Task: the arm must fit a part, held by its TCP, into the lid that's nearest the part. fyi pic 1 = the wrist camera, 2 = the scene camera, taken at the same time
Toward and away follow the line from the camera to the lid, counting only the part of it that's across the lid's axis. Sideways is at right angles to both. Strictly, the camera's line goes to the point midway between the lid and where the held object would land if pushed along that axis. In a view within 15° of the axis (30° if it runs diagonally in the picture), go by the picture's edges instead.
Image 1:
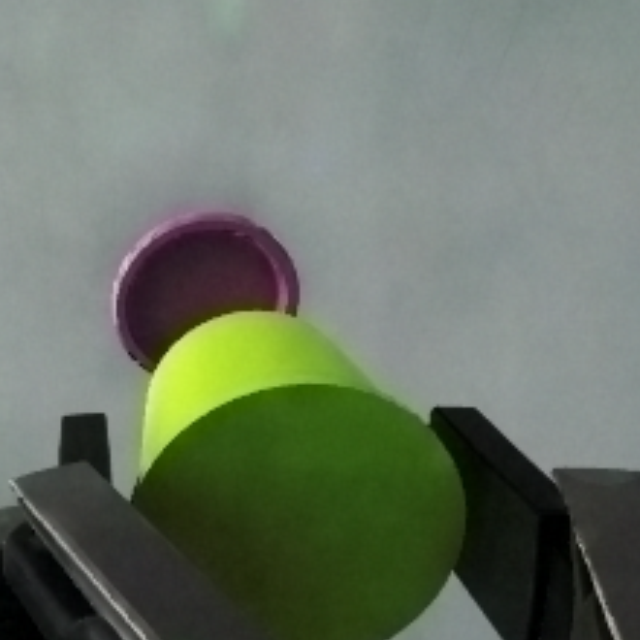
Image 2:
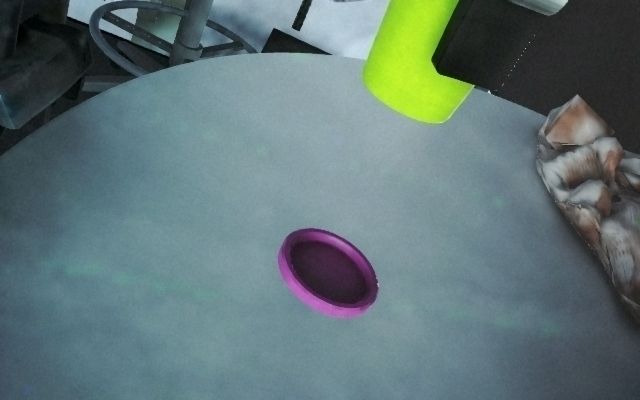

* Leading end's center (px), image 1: (249, 400)
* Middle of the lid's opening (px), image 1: (205, 302)
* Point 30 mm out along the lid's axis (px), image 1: (220, 341)
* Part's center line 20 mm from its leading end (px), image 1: (271, 447)
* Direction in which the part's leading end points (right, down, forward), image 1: [-0.04, -0.28, 0.96]
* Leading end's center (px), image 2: (405, 95)
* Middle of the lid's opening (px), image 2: (331, 265)
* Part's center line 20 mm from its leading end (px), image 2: (431, 45)
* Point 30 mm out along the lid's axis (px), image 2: (359, 218)
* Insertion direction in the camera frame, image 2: [-0.40, 0.74, 0.54]
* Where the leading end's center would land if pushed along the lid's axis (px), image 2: (309, 264)
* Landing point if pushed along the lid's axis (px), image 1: (194, 263)
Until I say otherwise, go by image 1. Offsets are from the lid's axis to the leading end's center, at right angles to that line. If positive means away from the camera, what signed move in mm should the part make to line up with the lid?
+11.5 mm
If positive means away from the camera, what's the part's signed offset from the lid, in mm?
-11.5 mm
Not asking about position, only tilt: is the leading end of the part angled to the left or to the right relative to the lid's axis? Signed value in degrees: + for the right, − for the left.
-1
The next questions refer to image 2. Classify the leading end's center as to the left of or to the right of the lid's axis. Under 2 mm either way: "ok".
Left
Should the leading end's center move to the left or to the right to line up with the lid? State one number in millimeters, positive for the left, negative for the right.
-9.0
